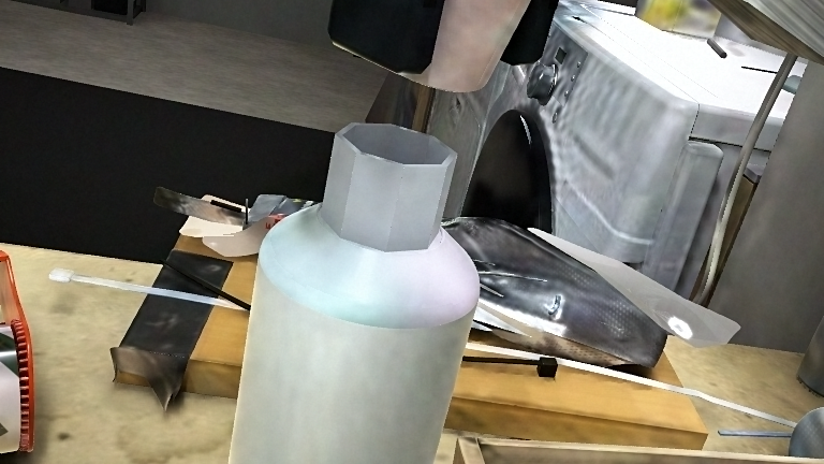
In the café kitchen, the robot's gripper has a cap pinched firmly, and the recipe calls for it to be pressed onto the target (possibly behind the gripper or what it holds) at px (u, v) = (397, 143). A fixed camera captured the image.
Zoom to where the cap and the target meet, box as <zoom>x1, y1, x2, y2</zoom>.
<zoom>240, 0, 520, 280</zoom>
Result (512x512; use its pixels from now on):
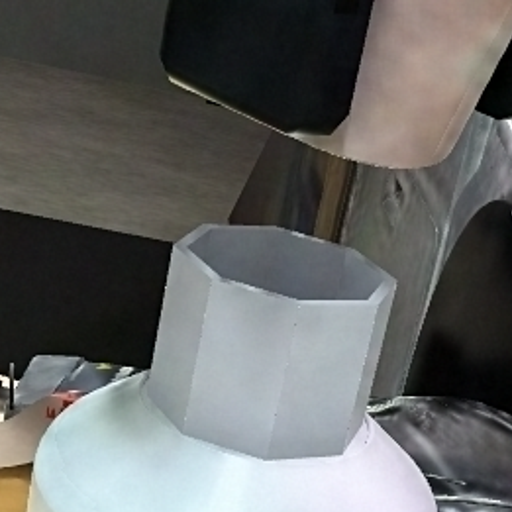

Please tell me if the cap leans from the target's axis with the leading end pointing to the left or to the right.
Left

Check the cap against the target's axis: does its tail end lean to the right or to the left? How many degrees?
Right, 12.2°

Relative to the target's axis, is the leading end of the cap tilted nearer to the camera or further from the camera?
Further

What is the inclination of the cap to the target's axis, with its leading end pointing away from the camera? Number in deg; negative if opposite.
+11.3

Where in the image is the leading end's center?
(323, 85)

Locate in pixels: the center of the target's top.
(286, 262)

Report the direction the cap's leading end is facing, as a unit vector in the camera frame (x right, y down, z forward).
[-0.39, 0.73, 0.56]

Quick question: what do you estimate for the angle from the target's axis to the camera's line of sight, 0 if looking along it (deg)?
71.5°

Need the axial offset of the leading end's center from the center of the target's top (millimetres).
21.4 mm

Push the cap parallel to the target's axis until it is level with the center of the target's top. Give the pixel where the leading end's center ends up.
(285, 263)
